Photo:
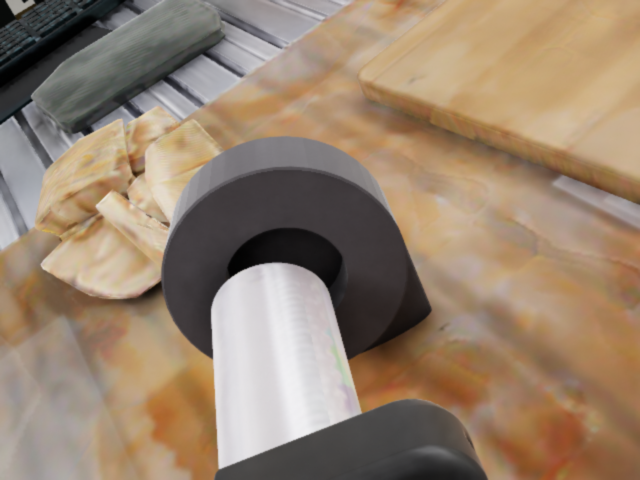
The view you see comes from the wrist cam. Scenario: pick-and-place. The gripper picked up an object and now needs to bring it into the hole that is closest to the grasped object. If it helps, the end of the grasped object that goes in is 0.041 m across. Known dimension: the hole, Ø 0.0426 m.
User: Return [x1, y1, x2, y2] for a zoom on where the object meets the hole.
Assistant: [130, 120, 490, 480]
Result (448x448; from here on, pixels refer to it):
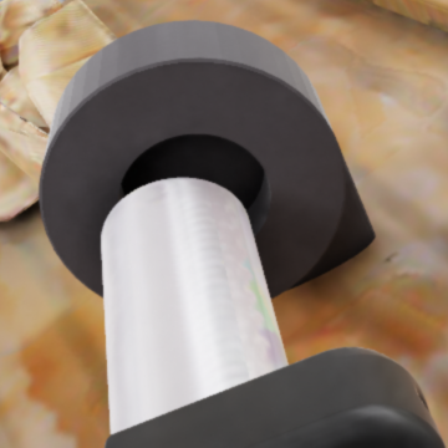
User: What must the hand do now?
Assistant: Tilt the object's rear end 4 deg to the left and 8 deg nearer to the camera, pivoting on its leading end. Shift the object 6.0 mm to the right and 5.9 mm nearer to the camera. Then slide it straight in.
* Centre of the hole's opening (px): [195, 201]
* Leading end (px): [176, 234]
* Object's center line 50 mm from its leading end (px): [199, 380]
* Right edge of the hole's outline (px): [270, 195]
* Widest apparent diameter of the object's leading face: 149 px
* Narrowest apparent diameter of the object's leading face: 110 px
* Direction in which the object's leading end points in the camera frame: [-0.16, -0.59, 0.79]
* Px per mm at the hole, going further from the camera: 3.0
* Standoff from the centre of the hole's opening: 6.6 mm
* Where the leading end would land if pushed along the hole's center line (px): [175, 220]
